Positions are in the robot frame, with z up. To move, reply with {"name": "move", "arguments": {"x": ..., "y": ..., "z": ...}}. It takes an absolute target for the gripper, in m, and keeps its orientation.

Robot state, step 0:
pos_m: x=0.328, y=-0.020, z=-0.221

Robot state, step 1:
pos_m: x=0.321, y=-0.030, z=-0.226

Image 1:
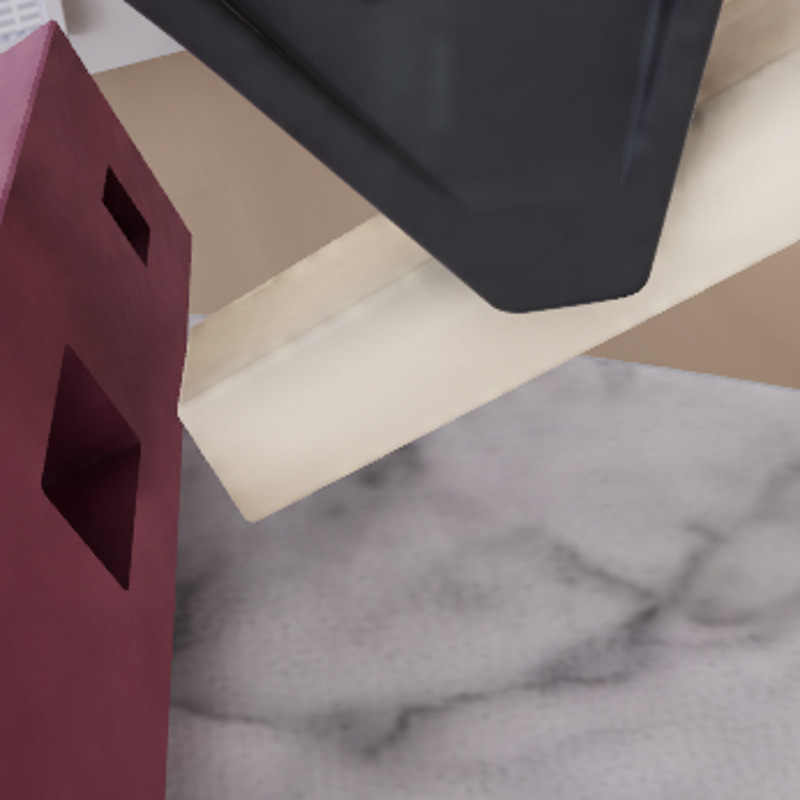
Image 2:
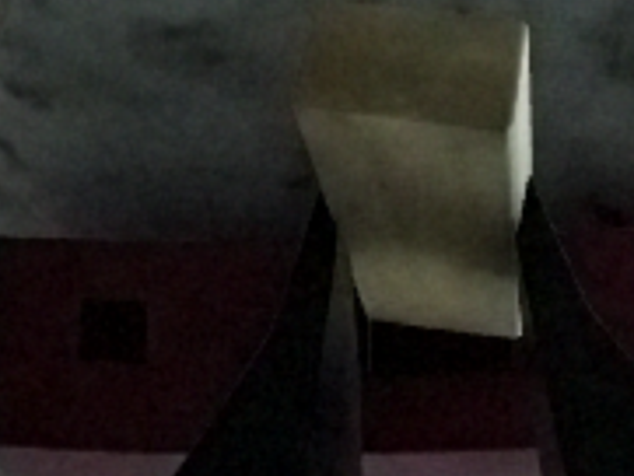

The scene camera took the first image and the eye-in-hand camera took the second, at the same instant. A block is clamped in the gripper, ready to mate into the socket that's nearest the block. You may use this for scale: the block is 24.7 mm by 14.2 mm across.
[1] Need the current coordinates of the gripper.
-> x=0.321, y=-0.030, z=-0.226
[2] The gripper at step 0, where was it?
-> x=0.328, y=-0.020, z=-0.221
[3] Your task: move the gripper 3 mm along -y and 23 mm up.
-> {"name": "move", "arguments": {"x": 0.321, "y": -0.033, "z": -0.203}}
